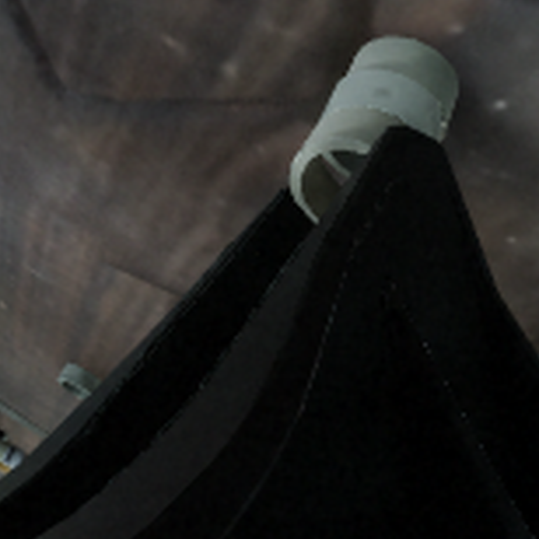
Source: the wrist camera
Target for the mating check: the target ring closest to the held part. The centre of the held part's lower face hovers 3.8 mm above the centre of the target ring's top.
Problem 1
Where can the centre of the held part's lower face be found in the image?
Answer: [369, 159]
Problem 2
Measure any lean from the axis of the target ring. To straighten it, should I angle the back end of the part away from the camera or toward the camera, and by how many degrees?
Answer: Away from the camera, 13 degrees
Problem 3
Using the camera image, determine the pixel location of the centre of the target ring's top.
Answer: [371, 150]
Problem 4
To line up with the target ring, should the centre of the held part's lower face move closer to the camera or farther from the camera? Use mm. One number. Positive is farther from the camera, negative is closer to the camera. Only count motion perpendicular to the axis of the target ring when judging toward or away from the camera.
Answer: 2.1
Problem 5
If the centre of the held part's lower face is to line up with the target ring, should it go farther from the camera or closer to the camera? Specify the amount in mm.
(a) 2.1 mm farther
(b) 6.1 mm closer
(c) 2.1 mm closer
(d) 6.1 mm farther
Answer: a
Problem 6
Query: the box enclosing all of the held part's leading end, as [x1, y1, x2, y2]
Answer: [311, 105, 429, 208]
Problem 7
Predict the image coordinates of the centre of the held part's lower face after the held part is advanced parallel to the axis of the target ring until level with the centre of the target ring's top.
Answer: [375, 143]
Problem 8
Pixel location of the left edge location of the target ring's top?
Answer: [315, 127]
